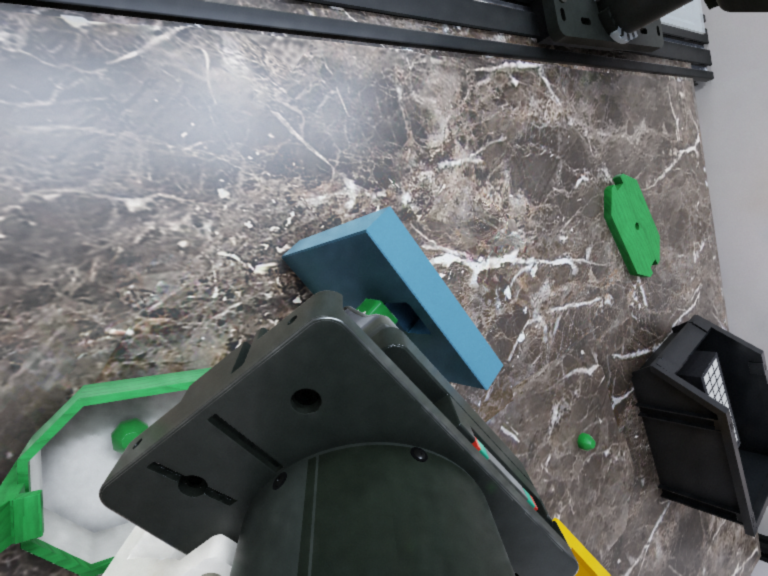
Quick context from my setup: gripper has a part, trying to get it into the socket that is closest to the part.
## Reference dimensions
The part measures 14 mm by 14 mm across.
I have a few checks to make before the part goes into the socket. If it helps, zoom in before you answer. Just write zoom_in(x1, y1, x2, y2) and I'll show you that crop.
zoom_in(310, 220, 460, 370)
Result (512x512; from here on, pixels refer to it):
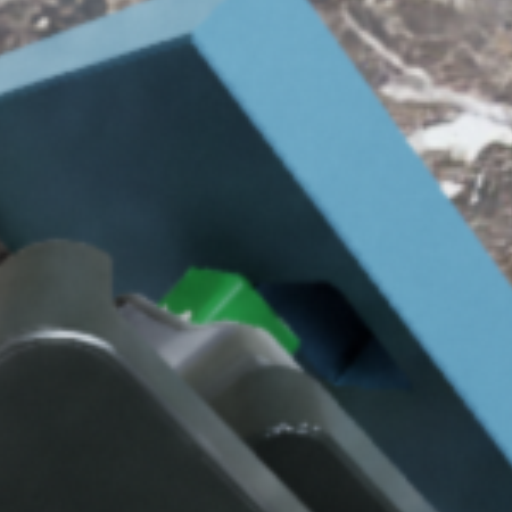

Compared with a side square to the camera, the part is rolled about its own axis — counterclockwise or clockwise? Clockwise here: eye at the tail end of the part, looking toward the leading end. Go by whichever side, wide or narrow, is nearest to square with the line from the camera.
clockwise

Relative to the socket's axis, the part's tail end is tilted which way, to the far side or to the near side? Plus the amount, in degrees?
8° to the far side

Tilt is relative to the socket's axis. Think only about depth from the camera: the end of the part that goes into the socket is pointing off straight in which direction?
Toward the camera
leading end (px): (248,302)
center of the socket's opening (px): (330,336)
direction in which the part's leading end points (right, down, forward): [0.63, -0.71, 0.30]
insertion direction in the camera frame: [0.60, -0.67, 0.43]
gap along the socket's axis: 3 mm
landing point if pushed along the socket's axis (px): (260,288)
